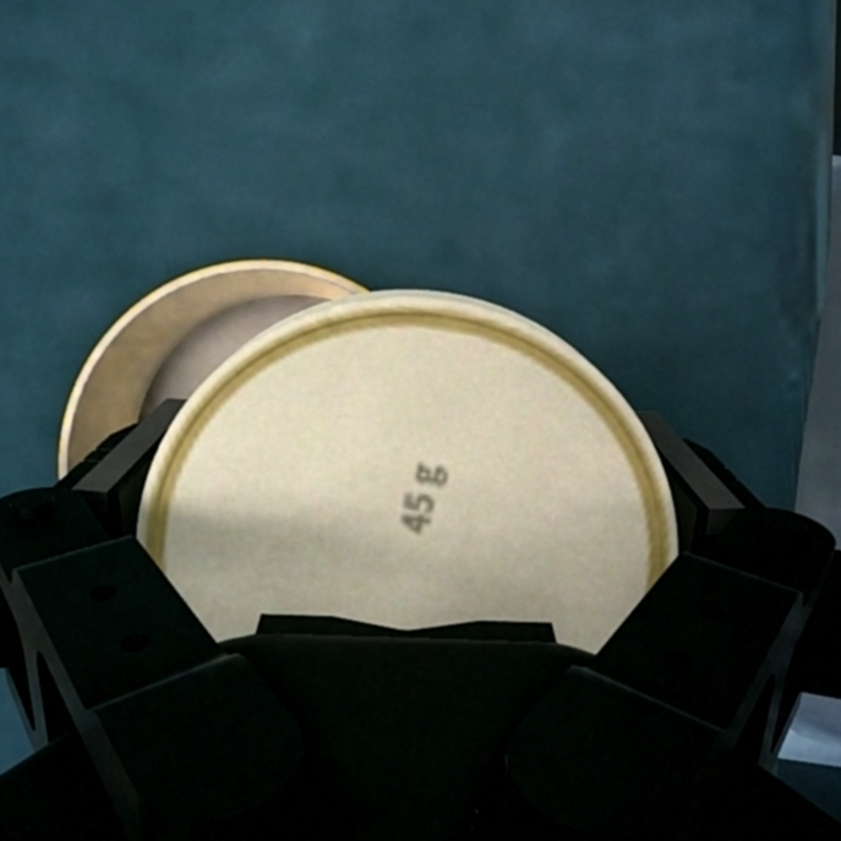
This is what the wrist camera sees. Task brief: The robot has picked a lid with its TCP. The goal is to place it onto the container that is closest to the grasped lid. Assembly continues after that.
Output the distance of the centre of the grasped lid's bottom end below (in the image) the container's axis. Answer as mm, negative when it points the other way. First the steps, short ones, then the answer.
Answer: Leading end at [406, 542], container at [258, 462]
Gap along the axis ≈ 20.8 mm
Pushed straight on, it lands at [410, 523]
Its miss has a component of 60.5 px toward the bottom of the picture
Scale that way ≈ 5.77 px/mm
Offset = 60.5 / 5.77 = 10.5 mm
So: 10.5
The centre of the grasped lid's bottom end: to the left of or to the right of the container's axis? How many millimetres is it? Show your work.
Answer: Leading end at [406, 542], container at [258, 462]
Gap along the axis ≈ 20.8 mm
Pushed straight on, it lands at [410, 523]
Its miss has a component of 152.9 px to the right
Scale that way ≈ 5.71 px/mm
Offset = 152.9 / 5.71 = 26.8 mm
So: 26.8 mm right
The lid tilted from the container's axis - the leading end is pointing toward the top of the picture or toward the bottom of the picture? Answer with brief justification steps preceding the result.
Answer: Leading end at [406, 542]
10 mm back along its center line: [406, 570]
If it were straight, that would be at [403, 553]
The difference has a component of 17.9 px toward the bottom of the picture
At about 7.35 px/mm, that's 17.9 / 7.35 = 2.4 mm
Its tail end leans asin(2.4 / 10) = 14° that way, so its leading end points toward the top of the picture
So: Up
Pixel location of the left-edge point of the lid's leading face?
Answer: [154, 543]
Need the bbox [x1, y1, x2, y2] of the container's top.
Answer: [56, 260, 463, 667]
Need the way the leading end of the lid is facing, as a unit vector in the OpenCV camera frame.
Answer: [0.01, -0.20, 0.98]
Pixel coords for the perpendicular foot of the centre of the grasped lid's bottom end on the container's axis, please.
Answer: [229, 470]
